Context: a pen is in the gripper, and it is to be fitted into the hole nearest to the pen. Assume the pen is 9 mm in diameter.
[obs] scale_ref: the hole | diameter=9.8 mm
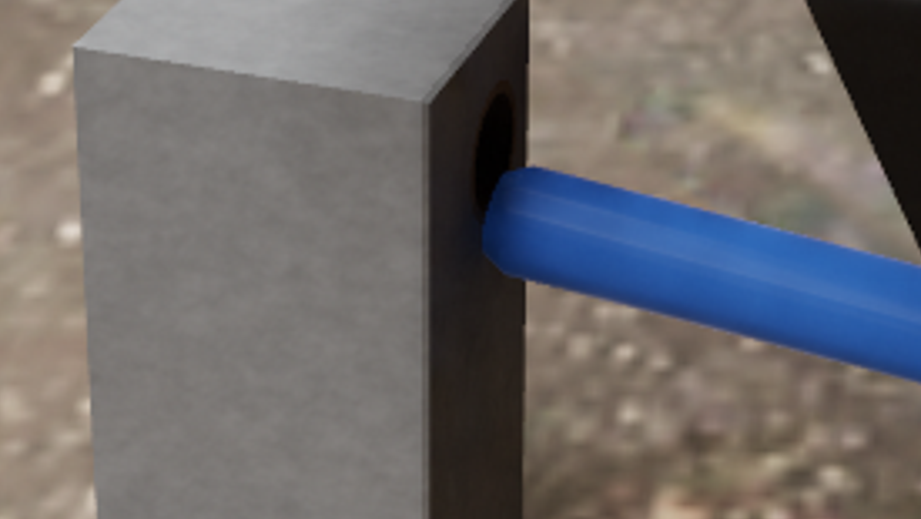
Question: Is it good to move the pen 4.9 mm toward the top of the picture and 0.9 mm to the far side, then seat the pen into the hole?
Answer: Not yet. Swing the pen's tail end 5.3° toward the top of the picture and 3.2° to the near side, pivoting on its leading end. Then make that move, and guide it straight in.
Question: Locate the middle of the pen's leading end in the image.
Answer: (496, 213)
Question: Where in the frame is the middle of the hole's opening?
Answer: (493, 152)
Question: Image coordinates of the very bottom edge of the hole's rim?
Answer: (484, 213)
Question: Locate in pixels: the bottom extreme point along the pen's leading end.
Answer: (483, 265)
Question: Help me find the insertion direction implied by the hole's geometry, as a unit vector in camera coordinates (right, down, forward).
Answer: [-0.97, -0.16, 0.17]
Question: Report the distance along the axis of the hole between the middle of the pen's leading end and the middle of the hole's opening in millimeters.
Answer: 1.3 mm
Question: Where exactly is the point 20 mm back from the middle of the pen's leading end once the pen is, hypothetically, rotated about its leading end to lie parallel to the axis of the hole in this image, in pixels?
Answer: (734, 252)
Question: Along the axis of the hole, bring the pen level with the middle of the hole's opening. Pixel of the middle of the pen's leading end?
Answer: (481, 211)
